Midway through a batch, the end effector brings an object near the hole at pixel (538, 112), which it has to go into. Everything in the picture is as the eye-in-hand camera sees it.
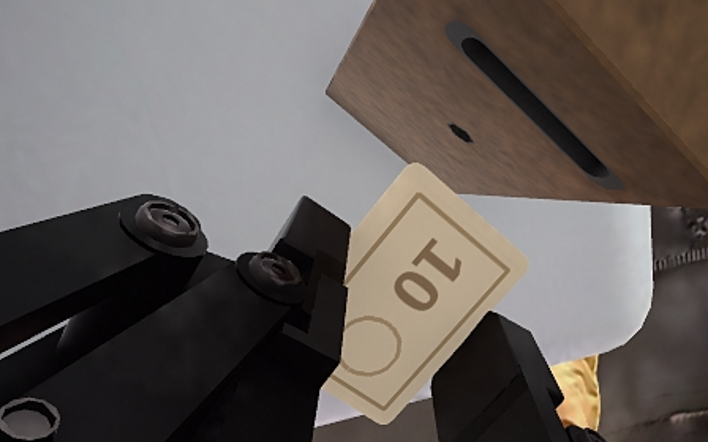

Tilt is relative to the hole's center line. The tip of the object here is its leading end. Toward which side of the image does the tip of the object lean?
Right

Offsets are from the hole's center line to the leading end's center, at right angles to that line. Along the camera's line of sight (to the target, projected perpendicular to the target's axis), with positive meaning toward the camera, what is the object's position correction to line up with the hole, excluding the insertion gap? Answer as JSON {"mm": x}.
{"mm": 12.1}

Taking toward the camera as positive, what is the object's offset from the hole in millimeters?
-12.1 mm

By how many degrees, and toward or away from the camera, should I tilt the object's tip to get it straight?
8 degrees, away from the camera.

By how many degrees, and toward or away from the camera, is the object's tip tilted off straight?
8 degrees, toward the camera.

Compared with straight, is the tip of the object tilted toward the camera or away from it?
The tip is tilted 8° toward the camera.
